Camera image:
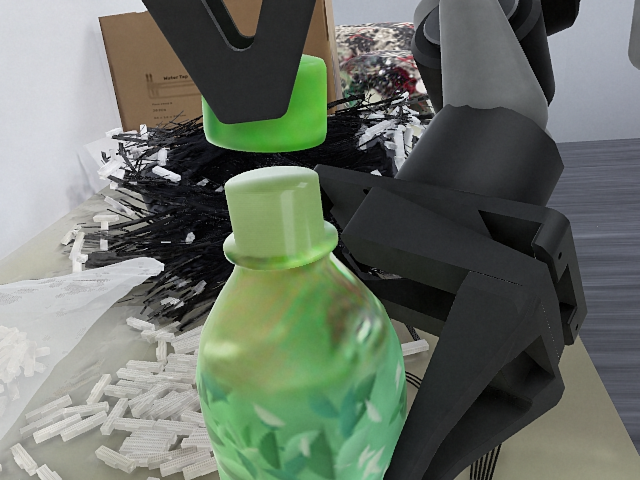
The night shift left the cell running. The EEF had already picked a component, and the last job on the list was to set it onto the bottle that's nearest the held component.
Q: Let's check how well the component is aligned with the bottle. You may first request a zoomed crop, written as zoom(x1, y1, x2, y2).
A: zoom(150, 50, 340, 240)
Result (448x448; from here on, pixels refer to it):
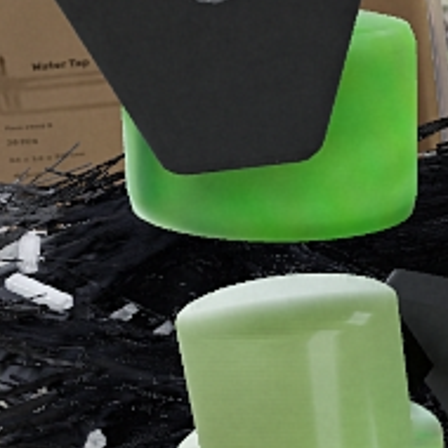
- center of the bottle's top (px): (286, 306)
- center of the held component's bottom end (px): (273, 204)
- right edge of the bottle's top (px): (397, 291)
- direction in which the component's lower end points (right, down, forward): [-0.03, 0.91, 0.41]
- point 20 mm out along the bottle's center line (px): (259, 120)
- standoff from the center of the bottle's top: 11.2 mm
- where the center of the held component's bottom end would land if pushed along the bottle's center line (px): (288, 304)
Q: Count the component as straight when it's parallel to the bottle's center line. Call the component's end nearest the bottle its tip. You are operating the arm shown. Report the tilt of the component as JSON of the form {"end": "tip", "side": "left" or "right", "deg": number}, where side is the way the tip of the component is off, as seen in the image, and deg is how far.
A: {"end": "tip", "side": "left", "deg": 7}
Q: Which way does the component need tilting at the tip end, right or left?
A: Right
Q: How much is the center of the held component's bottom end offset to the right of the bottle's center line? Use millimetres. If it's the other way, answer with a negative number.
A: 0.2
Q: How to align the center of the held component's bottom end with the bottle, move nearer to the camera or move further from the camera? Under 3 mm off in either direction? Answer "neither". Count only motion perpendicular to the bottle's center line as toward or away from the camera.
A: neither
